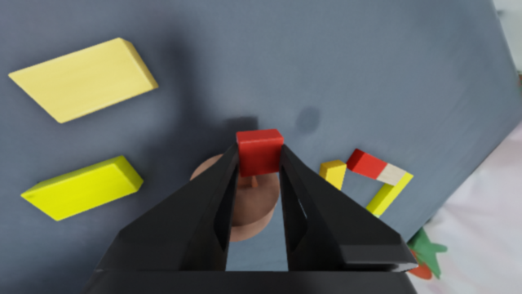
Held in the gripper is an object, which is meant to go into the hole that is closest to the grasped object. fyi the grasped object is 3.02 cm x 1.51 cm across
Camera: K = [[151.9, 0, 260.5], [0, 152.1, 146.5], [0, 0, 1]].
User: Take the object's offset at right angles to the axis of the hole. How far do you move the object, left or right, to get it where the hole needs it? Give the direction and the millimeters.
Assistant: 16.4 mm left
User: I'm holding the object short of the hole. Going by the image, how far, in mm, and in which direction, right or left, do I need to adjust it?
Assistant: 16.4 mm, left
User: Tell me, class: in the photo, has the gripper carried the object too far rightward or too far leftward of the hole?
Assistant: It has carried it too far rightward.
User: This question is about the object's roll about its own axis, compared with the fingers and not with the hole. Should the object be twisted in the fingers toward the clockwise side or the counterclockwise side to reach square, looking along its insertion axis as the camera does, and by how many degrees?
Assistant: the clockwise side, 13.7 degrees
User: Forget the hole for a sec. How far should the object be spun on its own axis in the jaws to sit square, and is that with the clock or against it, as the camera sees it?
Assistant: 13.7 degrees with the clock
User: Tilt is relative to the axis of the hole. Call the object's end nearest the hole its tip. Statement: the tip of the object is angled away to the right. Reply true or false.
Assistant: true
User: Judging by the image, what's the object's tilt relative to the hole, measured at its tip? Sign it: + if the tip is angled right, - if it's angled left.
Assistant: 5.9°
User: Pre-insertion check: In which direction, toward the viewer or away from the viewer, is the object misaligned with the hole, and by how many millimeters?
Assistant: Away from the viewer, 2.1 mm
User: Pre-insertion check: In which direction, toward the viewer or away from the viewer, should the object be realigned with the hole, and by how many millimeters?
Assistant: Toward the viewer, 2.1 mm
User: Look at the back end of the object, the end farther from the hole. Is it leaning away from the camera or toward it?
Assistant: Away
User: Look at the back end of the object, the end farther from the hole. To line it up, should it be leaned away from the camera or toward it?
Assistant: Toward it
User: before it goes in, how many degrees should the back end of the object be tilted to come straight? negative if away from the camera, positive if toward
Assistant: +6.0°
